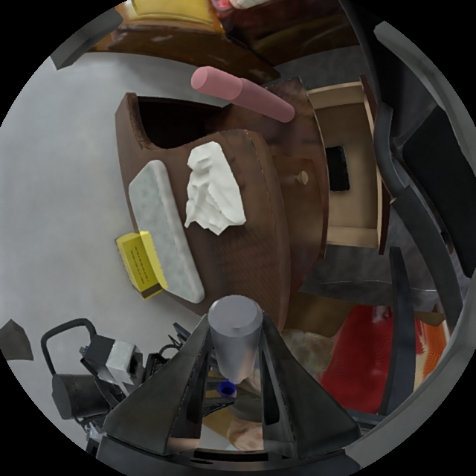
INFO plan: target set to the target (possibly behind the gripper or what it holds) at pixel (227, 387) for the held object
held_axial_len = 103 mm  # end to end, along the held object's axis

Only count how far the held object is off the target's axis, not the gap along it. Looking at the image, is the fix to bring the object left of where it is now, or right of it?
The fix is to bring it left.
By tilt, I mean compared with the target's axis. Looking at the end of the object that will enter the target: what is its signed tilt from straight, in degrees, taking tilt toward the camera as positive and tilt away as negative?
-4.8°
